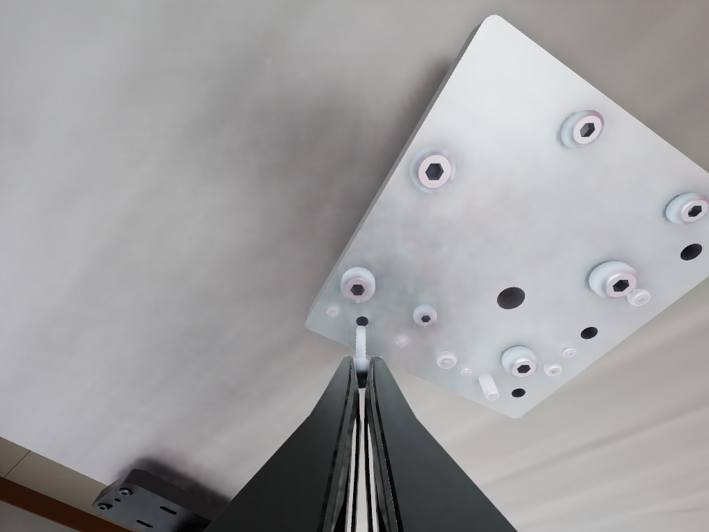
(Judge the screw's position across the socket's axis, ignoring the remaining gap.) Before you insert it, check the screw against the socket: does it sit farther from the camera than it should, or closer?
Farther

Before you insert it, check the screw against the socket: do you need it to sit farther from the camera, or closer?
Closer

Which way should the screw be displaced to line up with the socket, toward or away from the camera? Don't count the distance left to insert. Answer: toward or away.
toward
